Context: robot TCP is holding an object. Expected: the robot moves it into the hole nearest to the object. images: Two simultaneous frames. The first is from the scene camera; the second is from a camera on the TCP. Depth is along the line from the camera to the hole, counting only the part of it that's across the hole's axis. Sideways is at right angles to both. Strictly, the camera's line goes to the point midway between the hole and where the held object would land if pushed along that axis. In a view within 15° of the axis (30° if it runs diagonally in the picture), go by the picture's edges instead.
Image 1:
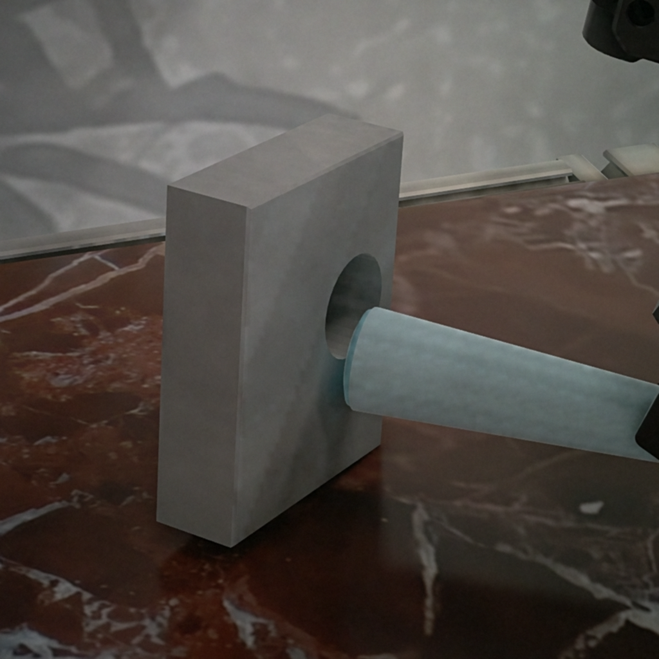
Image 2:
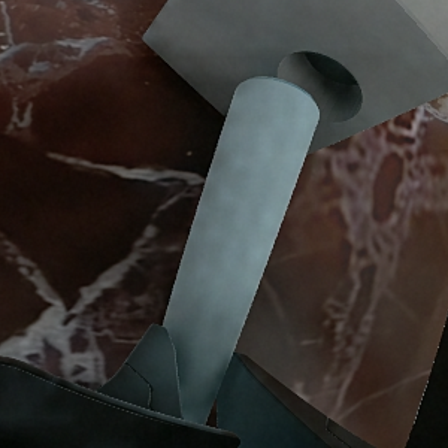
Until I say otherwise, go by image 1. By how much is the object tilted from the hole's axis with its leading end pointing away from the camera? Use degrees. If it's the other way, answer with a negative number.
-14
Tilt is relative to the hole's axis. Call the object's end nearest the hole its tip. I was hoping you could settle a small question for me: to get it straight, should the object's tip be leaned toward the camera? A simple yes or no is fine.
No
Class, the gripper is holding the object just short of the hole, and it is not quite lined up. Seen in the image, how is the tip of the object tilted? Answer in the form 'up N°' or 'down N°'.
down 4°
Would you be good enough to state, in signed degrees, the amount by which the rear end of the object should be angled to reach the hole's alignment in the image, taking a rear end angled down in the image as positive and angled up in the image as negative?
+4°
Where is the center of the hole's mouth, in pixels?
x=353, y=306
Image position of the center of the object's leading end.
x=354, y=356
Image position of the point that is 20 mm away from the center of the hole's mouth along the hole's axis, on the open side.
x=420, y=325
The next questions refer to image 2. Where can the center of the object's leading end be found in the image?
x=279, y=97
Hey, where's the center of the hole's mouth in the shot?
x=318, y=88
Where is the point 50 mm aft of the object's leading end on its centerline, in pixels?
x=228, y=246
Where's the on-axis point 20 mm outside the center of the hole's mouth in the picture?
x=291, y=134
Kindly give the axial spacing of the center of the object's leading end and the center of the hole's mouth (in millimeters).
4.3 mm
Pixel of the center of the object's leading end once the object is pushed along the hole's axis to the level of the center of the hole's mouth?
x=285, y=88
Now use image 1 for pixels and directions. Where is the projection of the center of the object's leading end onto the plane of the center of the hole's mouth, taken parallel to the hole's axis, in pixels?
x=339, y=351
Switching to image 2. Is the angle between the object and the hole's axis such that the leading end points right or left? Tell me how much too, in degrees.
left, 12°
